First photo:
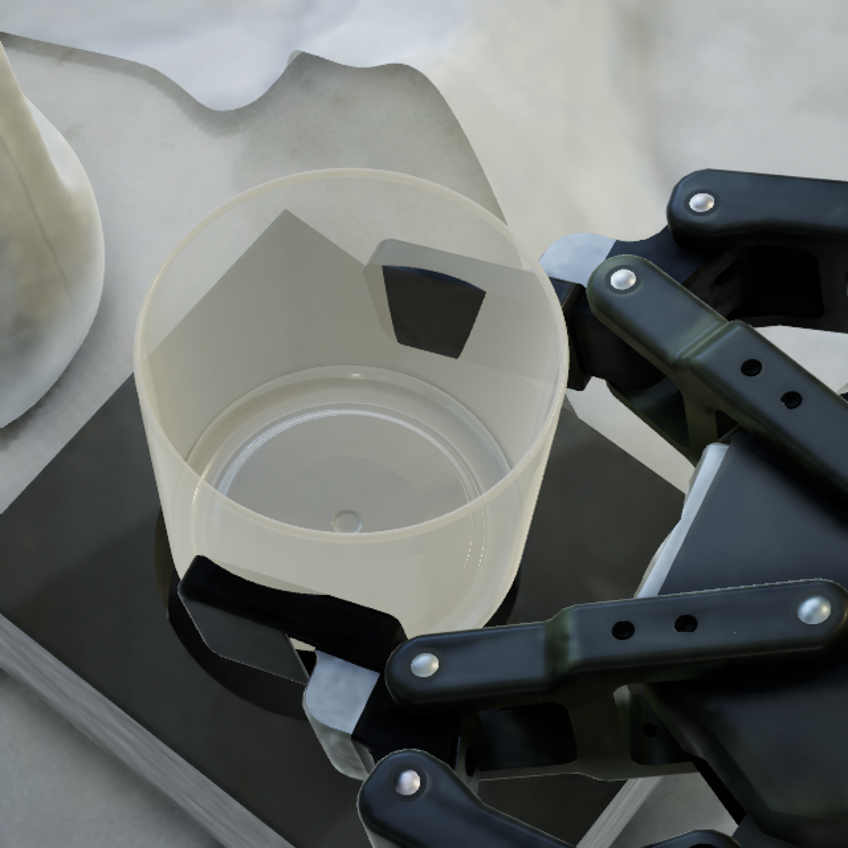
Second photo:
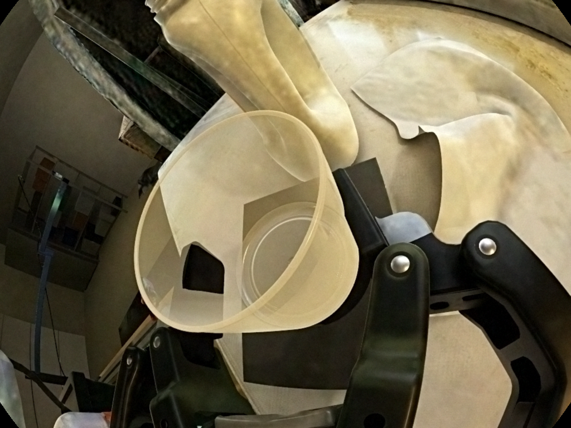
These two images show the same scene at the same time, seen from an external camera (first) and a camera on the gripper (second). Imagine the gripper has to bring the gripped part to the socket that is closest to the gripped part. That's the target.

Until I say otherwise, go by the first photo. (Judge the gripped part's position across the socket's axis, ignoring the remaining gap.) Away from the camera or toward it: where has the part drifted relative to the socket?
Toward it
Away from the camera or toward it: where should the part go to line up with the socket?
Away from it
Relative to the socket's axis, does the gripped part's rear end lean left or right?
Right
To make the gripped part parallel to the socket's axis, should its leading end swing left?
No
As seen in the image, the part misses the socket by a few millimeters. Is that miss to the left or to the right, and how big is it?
To the right, 1.6 mm
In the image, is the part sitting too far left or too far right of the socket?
Right
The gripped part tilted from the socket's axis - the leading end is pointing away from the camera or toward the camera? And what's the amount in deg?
Toward, 5 degrees
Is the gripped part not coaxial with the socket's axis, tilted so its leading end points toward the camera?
Yes
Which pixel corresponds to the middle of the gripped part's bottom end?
[347, 527]
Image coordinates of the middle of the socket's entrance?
[339, 545]
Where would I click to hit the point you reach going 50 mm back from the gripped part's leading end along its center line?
[351, 378]
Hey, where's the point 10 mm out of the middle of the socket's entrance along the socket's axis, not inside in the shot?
[337, 524]
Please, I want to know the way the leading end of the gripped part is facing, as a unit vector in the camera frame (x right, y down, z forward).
[-0.04, 0.49, 0.87]
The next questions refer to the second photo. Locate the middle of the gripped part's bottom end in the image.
[294, 263]
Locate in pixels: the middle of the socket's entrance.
[310, 263]
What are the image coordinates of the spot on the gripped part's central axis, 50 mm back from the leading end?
[225, 216]
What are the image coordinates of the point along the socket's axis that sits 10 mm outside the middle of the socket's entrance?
[301, 258]
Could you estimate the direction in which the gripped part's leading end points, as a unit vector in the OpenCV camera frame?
[0.43, 0.43, 0.79]
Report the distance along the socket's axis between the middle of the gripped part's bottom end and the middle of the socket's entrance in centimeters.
1.56 cm
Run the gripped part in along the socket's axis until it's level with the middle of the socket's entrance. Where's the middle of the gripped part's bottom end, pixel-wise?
[308, 269]
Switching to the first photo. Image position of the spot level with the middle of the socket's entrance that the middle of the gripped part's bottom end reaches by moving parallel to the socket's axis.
[349, 560]
